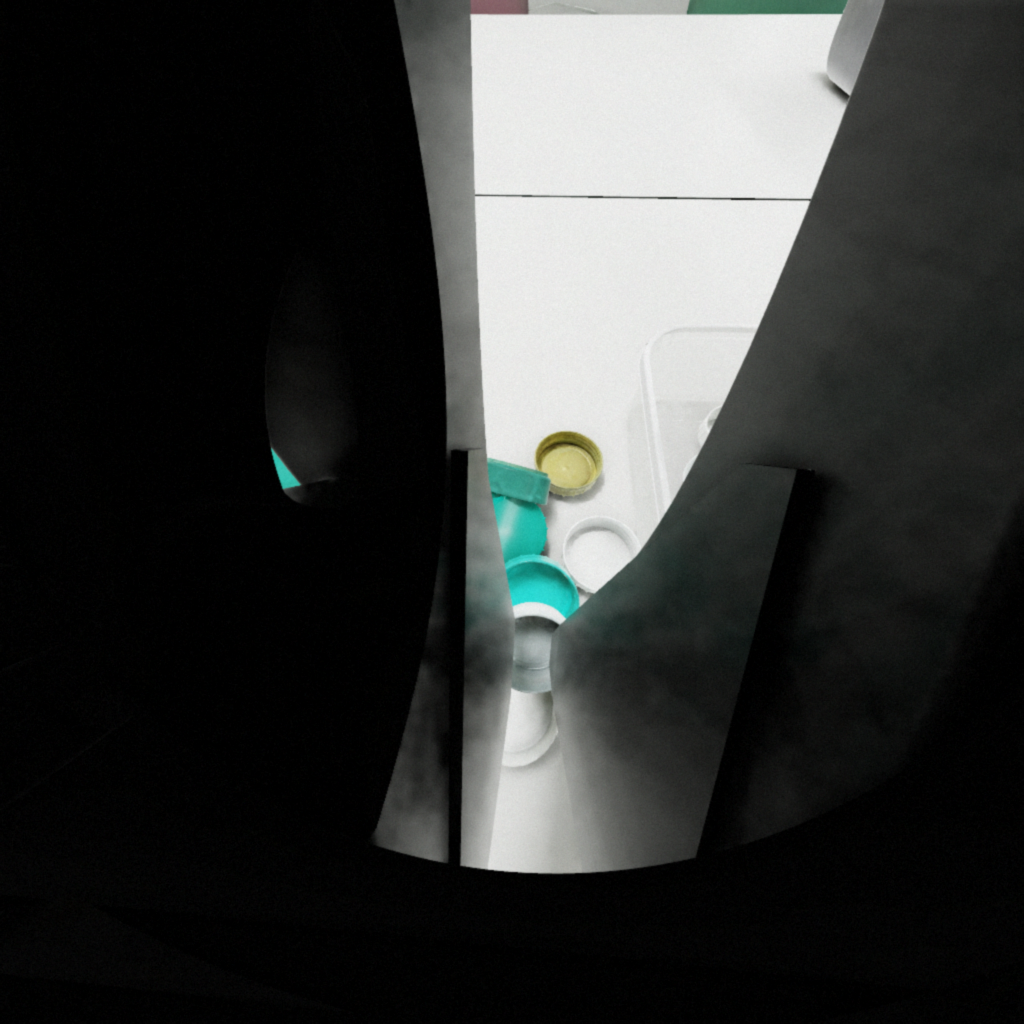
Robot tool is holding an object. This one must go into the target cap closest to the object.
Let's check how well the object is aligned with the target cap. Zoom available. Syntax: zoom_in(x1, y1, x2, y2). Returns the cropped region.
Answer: zoom_in(410, 440, 660, 690)
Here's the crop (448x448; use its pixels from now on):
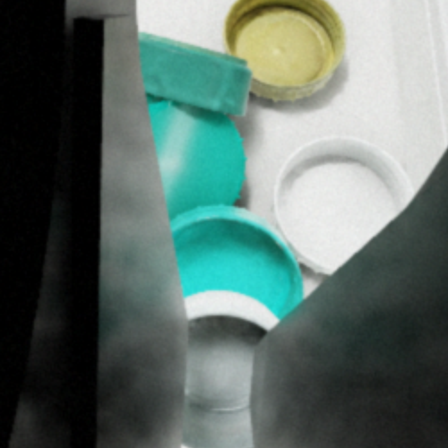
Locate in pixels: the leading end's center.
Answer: (219, 350)
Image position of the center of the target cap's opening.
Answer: (218, 296)
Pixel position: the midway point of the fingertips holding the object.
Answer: (221, 370)
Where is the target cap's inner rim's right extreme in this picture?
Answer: (301, 298)
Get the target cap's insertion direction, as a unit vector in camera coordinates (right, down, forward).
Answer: [0.06, -0.21, 0.98]
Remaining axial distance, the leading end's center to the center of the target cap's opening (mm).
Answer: 29.5 mm
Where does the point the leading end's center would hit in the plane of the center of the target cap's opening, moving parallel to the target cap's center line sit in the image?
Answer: (219, 277)
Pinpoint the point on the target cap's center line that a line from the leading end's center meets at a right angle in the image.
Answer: (218, 374)
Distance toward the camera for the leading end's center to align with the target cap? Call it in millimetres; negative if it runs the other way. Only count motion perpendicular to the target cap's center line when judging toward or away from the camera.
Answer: -5.0
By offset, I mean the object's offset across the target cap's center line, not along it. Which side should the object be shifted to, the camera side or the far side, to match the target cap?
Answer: The far side, 5.0 mm.
